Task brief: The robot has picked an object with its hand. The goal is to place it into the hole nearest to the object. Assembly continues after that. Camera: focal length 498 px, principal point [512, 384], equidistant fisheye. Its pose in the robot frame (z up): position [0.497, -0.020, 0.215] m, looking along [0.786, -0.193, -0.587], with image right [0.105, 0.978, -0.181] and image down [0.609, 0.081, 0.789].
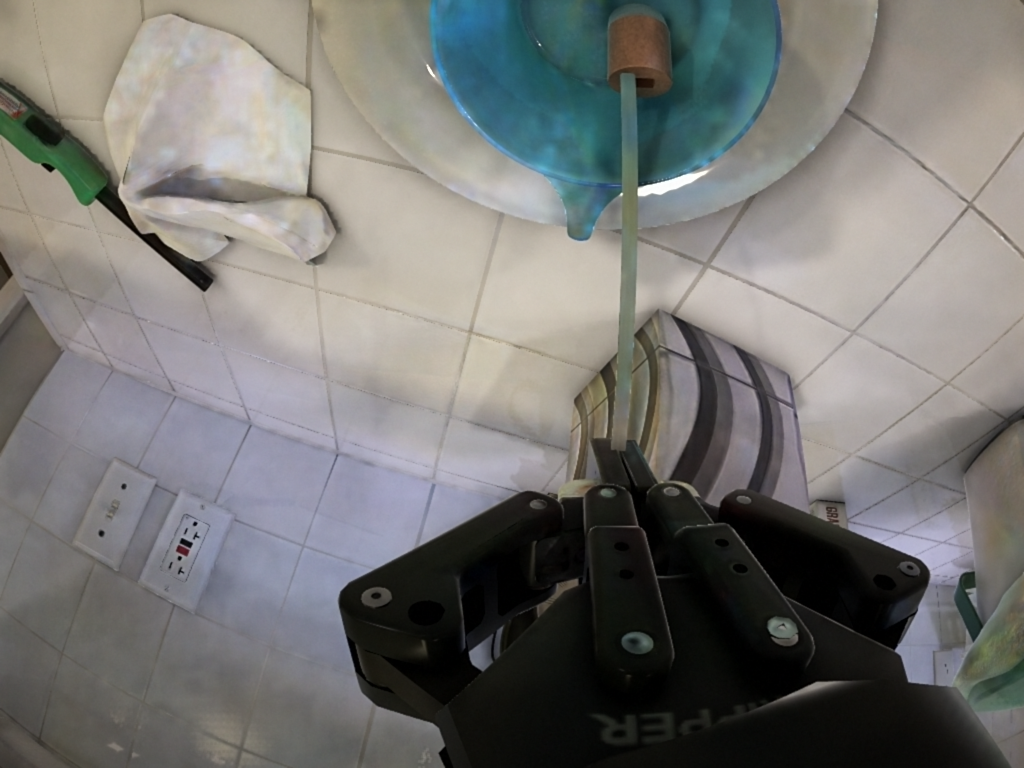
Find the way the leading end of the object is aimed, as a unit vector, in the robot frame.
[-0.75, -0.02, -0.66]
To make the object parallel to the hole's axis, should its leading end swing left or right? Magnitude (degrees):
1 degree right
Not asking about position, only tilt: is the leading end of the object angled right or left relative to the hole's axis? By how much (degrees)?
1 degree left
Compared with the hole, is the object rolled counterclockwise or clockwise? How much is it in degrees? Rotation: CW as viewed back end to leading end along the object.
Hard to tell from this view: probably between 32 degrees clockwise and 1 degree clockwise. A closer look or another angle would help.
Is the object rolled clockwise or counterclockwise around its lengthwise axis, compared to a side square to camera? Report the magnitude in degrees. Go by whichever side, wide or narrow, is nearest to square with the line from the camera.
Hard to tell from this view: probably between 24 degrees clockwise and 7 degrees counterclockwise. A closer look or another angle would help.
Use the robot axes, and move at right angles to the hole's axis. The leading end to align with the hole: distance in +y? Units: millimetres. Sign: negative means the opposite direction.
4.1
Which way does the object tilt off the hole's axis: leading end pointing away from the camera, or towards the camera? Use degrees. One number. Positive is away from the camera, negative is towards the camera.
-7
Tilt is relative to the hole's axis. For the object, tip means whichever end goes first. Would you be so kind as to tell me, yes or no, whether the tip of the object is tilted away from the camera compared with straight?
No
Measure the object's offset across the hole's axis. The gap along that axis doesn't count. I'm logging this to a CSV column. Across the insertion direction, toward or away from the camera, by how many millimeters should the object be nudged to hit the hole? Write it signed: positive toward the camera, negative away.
-6.6
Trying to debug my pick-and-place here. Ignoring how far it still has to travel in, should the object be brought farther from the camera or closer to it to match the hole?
Farther
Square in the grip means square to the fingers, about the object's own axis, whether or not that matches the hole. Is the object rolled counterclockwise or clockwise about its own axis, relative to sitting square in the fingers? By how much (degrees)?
Unclear from this view: somewhere between 10 degrees clockwise and 21 degrees counterclockwise. A closer look or another angle would help.
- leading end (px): [627, 73]
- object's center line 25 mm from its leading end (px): [629, 146]
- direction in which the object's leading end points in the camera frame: [0.02, -0.98, -0.20]
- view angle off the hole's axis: 59 degrees
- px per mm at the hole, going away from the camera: 1.5
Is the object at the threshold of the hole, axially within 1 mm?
yes
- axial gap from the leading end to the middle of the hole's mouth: 0.7 mm
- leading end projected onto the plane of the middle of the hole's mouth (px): [627, 72]
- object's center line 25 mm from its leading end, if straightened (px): [627, 142]
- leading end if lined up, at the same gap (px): [640, 84]
